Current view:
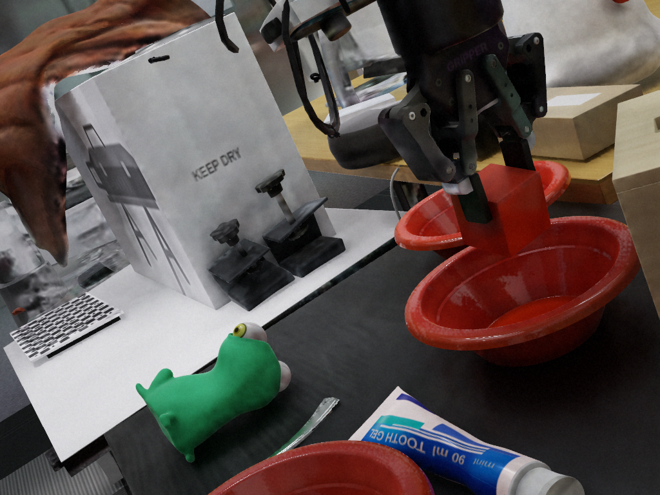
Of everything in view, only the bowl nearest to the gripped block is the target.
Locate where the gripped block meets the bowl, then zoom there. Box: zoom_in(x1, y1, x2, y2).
zoom_in(280, 20, 660, 400)
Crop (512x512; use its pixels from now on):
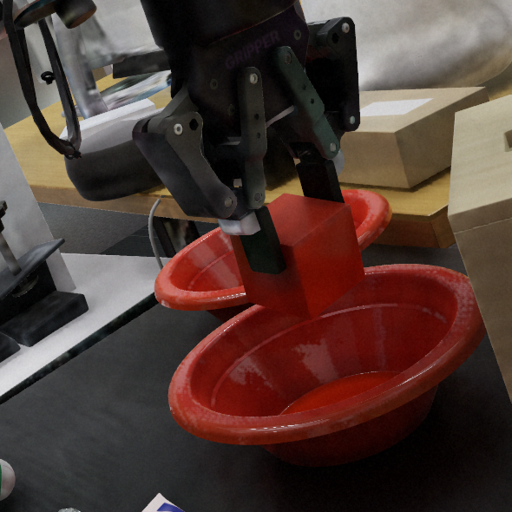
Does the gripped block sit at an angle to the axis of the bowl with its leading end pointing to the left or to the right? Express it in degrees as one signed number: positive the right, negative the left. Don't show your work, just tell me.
-6.4
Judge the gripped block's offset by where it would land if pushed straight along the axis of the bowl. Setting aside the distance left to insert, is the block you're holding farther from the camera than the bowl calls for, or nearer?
Farther
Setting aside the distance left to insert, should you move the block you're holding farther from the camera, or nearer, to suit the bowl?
Nearer
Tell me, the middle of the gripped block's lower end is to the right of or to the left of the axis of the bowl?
Right
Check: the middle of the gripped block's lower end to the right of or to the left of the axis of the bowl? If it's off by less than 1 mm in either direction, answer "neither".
Right
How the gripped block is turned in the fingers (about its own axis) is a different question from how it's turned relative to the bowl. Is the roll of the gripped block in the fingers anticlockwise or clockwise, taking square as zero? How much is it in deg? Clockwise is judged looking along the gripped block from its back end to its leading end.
Clockwise, 0.7°
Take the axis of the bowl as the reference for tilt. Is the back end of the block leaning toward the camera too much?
Yes
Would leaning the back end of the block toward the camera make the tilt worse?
Yes
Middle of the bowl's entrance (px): [317, 339]
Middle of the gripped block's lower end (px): [305, 290]
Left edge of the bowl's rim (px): [189, 386]
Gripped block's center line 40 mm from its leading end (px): [290, 227]
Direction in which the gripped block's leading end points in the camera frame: [0.32, 0.83, 0.46]
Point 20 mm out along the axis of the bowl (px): [305, 308]
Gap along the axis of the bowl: 21.9 mm
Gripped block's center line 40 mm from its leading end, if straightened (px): [280, 226]
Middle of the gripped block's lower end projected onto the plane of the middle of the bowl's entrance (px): [319, 324]
